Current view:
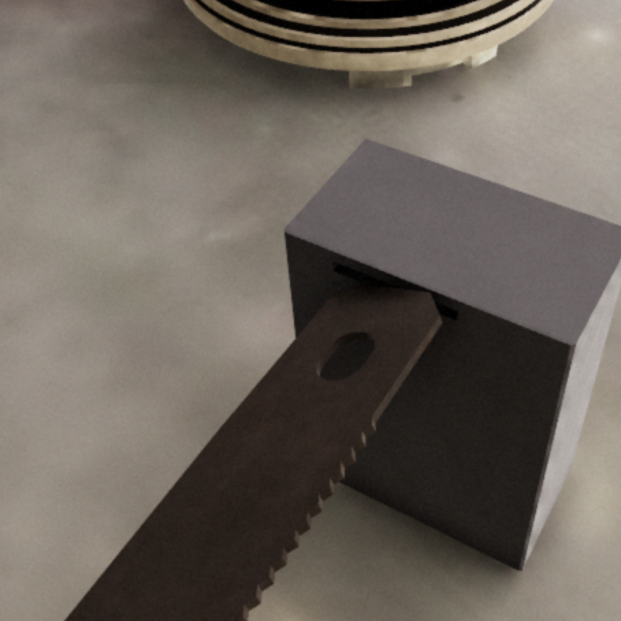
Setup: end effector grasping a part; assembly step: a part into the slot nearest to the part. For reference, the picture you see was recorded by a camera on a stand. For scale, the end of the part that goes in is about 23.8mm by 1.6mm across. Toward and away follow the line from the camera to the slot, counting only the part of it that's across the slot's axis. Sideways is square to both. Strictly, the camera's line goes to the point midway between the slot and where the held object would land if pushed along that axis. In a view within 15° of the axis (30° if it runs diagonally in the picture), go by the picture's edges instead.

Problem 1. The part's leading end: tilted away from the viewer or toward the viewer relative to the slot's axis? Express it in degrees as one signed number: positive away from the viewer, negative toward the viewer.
0
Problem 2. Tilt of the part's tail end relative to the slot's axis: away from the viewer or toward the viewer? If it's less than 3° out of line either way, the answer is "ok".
ok
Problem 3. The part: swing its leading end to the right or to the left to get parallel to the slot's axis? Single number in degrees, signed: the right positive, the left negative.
0
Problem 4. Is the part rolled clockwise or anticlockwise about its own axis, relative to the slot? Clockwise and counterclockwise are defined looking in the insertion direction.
anticlockwise
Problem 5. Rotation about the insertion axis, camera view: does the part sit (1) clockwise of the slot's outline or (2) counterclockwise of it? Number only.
2
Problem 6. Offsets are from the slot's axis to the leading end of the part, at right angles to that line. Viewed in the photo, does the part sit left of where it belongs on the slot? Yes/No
No
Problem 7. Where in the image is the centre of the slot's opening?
(393, 290)
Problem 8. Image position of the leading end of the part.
(397, 291)
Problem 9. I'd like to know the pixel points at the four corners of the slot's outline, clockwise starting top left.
(332, 261), (458, 311), (457, 321), (333, 270)
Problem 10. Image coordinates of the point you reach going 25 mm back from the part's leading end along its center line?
(321, 394)
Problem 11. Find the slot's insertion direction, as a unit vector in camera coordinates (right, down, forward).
[0.49, -0.63, 0.60]
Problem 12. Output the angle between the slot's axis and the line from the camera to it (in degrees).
53
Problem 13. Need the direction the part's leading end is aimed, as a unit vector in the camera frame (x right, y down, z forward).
[0.49, -0.63, 0.60]
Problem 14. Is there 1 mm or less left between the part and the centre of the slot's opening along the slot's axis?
yes
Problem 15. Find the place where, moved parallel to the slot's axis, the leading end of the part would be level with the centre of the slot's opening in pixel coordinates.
(398, 290)
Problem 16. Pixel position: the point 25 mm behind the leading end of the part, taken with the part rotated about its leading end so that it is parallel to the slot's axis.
(322, 394)
